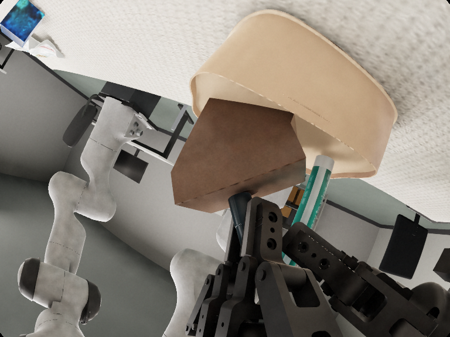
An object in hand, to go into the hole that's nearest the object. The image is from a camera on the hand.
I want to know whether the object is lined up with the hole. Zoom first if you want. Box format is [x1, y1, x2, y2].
[180, 150, 280, 250]
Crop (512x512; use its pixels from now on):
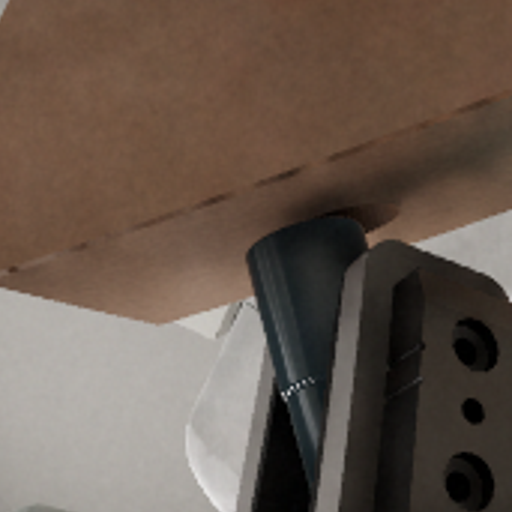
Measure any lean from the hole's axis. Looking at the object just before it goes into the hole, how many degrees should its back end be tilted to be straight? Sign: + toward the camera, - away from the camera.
-6.1°
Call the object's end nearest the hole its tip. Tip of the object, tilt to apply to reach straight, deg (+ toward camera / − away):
6.1°
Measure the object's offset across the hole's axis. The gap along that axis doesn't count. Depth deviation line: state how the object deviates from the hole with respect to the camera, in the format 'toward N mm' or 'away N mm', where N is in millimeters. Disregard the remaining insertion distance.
toward 8 mm
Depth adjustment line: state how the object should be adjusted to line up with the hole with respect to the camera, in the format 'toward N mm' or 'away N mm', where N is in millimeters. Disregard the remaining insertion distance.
away 8 mm
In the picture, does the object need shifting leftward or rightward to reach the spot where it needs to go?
It needs shifting rightward.
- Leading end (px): [304, 243]
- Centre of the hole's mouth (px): [340, 226]
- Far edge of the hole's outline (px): [343, 241]
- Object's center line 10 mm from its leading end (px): [323, 313]
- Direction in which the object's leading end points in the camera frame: [-0.22, -0.84, 0.50]
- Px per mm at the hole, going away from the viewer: 1.9
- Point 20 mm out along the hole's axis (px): [378, 364]
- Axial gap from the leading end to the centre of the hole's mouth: 3 mm
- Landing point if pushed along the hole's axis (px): [298, 221]
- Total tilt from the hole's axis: 6.1°
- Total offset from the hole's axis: 10 mm
